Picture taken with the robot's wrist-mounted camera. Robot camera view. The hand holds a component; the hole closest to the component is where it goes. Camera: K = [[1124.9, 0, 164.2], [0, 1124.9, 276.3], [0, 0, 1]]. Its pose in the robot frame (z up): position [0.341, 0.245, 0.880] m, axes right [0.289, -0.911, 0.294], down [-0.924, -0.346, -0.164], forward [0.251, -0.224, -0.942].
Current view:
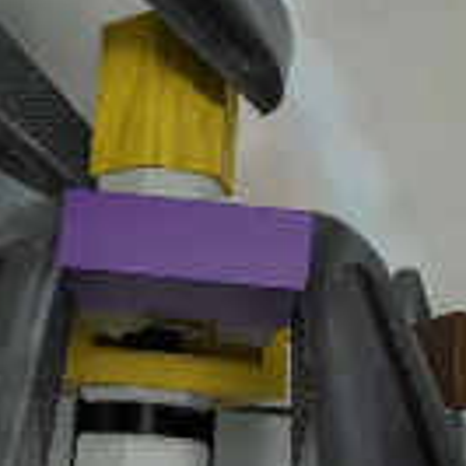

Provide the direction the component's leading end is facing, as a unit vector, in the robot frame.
[0.02, -0.30, -0.95]
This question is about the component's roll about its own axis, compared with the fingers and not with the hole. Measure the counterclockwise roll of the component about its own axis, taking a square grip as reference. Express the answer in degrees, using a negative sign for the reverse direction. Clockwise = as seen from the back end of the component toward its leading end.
-1
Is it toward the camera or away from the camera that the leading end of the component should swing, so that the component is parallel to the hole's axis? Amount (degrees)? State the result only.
toward, 15°
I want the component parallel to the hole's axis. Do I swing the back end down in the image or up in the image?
down
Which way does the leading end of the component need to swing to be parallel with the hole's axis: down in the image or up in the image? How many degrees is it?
up, 10°
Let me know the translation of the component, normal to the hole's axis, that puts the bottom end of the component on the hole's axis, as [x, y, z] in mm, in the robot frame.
[0.3, -2.0, 0.0]
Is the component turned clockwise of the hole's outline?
Yes.
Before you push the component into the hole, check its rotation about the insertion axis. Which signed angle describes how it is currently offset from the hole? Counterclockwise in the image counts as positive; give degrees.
-2°
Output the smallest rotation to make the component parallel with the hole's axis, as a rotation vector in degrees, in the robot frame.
[18, 1, 0]
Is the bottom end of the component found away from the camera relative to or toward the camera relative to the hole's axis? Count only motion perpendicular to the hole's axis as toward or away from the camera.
toward
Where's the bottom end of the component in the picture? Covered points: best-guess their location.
(180, 327)
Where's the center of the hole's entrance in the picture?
(180, 336)
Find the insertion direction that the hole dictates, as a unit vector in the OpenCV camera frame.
[-0.29, 0.16, 0.94]
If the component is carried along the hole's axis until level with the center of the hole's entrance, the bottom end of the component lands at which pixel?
(166, 333)
